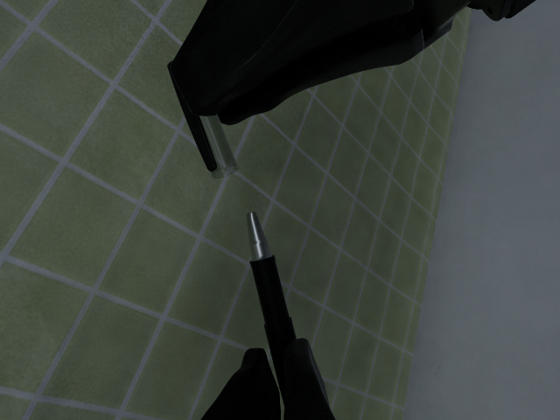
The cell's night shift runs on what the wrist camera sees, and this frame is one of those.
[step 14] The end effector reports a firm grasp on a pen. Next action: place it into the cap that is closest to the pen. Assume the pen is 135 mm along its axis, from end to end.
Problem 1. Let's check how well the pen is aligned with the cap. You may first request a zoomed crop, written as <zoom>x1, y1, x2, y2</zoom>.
<zoom>130, 130, 330, 330</zoom>
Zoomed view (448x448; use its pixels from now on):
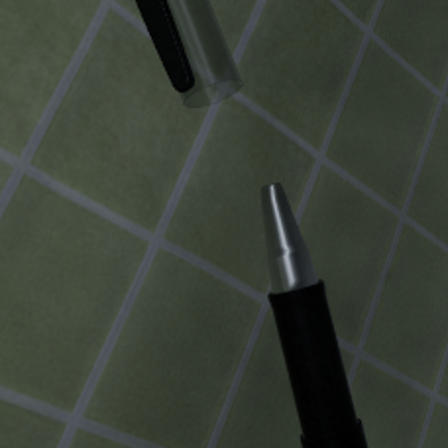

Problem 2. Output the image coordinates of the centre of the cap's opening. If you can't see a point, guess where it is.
(213, 94)

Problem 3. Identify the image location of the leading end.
(270, 184)

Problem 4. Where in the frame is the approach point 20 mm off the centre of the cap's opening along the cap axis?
(260, 214)

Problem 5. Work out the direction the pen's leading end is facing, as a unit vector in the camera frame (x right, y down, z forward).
[-0.24, -0.97, 0.00]

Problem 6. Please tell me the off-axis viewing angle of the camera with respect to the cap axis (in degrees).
73°

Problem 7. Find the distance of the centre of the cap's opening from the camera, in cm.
13.1 cm

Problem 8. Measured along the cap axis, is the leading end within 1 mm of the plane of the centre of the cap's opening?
no

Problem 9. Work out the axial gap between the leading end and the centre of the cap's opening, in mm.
17.2 mm

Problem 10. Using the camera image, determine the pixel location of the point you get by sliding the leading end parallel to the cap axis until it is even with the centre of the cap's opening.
(228, 78)

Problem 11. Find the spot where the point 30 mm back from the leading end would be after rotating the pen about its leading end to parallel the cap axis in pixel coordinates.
(347, 380)

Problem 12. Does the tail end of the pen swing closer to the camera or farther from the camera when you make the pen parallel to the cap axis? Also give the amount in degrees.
closer, 10°

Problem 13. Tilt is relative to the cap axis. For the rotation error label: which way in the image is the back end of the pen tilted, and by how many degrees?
Left, 8°

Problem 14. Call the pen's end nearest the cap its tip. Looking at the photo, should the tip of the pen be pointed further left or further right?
It should be pointed further left.

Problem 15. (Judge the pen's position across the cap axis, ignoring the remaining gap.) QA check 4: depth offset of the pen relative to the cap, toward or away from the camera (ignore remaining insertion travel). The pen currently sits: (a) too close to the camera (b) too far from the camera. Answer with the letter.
a

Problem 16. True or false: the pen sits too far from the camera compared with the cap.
False

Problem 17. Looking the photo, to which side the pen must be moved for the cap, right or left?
Left

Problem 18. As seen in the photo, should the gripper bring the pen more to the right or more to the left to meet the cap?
It should bring it more to the left.
